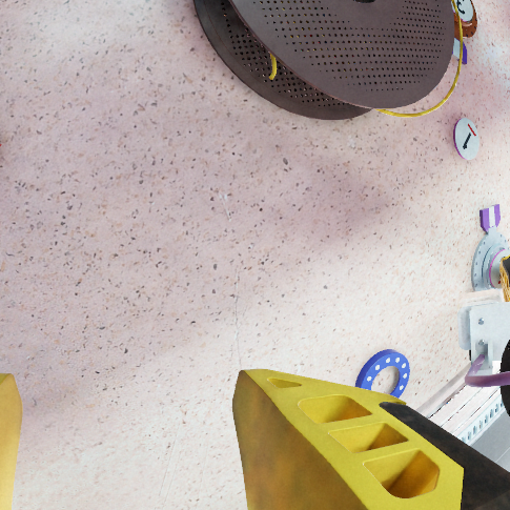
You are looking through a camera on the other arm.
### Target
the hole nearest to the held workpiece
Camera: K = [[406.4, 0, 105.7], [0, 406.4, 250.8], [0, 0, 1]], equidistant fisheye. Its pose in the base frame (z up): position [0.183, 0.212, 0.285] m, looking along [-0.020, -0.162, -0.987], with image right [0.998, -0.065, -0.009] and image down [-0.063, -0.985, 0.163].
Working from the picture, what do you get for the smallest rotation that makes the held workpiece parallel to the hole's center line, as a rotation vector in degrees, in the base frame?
[-2, 10, 0]
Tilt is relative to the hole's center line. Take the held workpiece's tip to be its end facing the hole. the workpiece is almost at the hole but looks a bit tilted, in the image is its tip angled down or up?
its tip is angled up.
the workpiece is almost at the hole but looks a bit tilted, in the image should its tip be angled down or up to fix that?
its tip should be angled down.
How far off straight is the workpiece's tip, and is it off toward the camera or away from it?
9°, away from the camera
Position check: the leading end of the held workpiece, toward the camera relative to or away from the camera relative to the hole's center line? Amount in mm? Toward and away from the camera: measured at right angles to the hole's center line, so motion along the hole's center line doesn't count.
0 mm
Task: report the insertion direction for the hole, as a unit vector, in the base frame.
[0.00, 0.00, -1.00]
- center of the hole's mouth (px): x=498, y=267
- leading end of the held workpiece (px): x=501, y=268
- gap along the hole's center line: 5 mm
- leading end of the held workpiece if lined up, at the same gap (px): x=501, y=268
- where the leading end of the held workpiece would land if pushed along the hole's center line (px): x=498, y=267
